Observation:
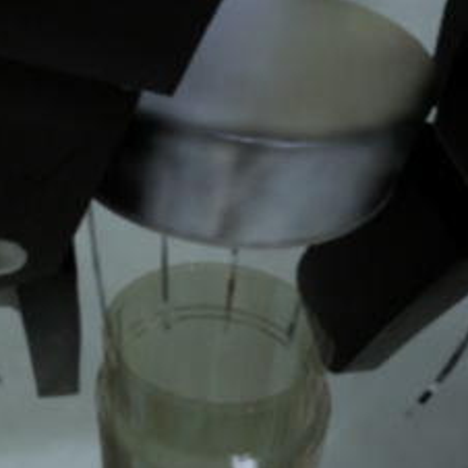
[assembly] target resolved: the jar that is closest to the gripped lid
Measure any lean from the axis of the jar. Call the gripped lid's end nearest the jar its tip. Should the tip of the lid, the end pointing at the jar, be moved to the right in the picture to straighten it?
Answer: Yes

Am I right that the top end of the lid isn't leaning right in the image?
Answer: No

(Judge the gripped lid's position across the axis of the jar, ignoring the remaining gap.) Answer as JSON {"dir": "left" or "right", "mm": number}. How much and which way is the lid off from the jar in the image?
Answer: {"dir": "left", "mm": 0.9}

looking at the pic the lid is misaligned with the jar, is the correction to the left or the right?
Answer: to the right

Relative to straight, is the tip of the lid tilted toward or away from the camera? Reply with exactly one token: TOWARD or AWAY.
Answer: AWAY

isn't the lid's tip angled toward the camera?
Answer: no
